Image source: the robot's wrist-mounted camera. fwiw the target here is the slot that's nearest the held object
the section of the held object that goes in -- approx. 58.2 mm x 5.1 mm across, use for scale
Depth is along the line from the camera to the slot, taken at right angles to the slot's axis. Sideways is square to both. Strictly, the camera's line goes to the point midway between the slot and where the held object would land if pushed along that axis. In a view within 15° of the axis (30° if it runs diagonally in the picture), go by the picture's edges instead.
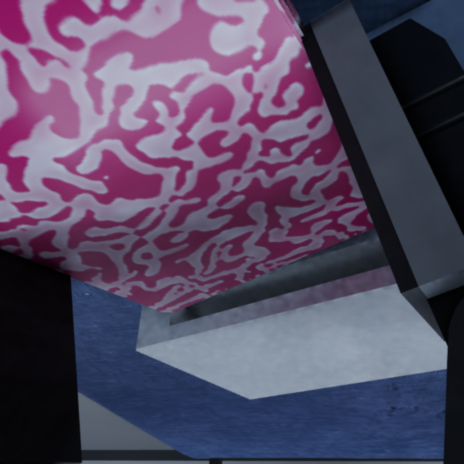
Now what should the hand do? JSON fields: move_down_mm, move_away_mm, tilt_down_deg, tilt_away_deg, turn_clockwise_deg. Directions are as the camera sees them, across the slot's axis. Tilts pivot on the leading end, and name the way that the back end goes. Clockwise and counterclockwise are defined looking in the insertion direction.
{"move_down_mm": 5.4, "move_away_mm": 1.9, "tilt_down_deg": -1, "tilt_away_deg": 12, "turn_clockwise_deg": 10}

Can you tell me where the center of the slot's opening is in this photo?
(268,284)

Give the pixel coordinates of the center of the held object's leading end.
(276,260)

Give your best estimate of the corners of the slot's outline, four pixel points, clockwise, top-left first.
(171,300), (395,232), (400,263), (168,326)

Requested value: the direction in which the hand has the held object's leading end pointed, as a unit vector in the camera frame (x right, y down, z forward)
[0.48, 0.35, 0.80]

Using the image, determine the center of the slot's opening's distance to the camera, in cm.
12.3 cm

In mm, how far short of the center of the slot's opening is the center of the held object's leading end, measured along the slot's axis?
5 mm

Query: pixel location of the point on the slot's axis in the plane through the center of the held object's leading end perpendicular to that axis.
(257,276)

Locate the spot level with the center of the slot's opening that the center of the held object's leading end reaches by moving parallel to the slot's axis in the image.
(288,268)

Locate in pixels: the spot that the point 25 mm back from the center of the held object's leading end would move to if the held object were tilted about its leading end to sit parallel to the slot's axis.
(202,203)
